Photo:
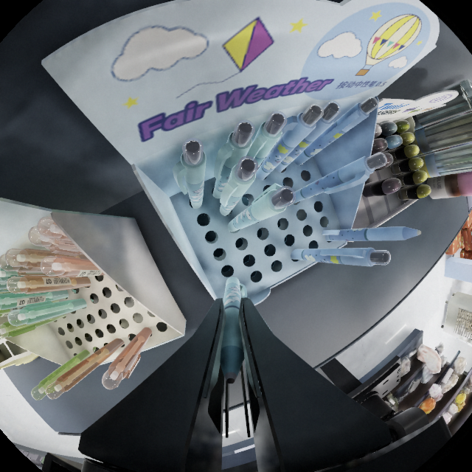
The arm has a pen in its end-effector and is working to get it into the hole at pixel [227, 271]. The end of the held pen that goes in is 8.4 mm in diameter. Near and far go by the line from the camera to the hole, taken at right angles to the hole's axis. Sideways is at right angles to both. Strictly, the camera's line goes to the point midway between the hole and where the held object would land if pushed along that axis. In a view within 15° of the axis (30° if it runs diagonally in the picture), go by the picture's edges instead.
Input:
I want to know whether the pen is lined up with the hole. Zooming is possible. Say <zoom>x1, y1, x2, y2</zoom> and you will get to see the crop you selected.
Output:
<zoom>190, 230, 290, 330</zoom>
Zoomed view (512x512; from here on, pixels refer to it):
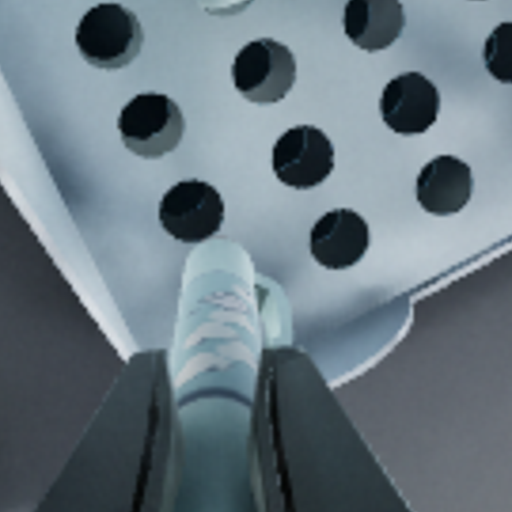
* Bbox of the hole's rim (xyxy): [159, 179, 224, 243]
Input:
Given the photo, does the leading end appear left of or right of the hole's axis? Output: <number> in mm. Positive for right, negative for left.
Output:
0.6
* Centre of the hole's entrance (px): [192, 211]
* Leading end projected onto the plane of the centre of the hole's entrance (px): [217, 253]
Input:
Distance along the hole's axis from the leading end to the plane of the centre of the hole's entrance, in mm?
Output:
Can't tell exactly from nearly end-on: probably 0 to 14 mm. A side view would settle it.
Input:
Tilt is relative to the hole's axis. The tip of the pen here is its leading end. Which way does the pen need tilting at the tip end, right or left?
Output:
Left
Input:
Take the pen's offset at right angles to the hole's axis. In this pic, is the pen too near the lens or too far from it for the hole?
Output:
Too far
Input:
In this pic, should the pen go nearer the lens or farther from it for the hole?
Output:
Nearer
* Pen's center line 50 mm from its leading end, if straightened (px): [271, 352]
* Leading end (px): [219, 256]
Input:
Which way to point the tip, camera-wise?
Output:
Toward the camera.
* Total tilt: 9°
